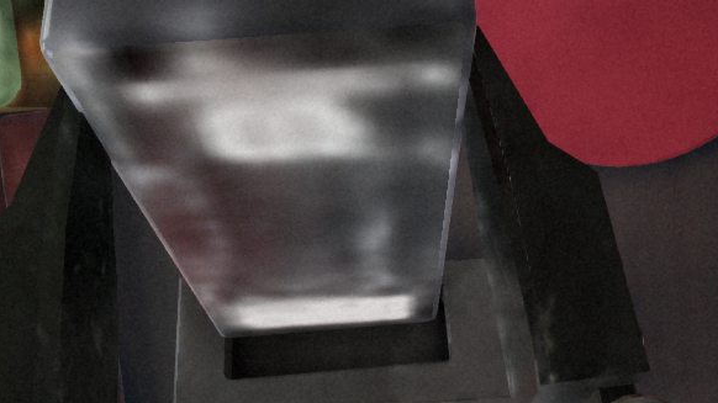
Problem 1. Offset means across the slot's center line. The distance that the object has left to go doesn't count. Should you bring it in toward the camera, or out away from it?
In toward the camera
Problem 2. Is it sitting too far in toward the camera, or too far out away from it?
Too far out away from it
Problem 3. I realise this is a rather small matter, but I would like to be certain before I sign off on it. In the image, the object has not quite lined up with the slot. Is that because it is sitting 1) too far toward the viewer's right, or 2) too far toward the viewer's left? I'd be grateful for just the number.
2
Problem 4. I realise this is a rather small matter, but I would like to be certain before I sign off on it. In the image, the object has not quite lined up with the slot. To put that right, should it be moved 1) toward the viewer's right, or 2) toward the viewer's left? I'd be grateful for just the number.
1
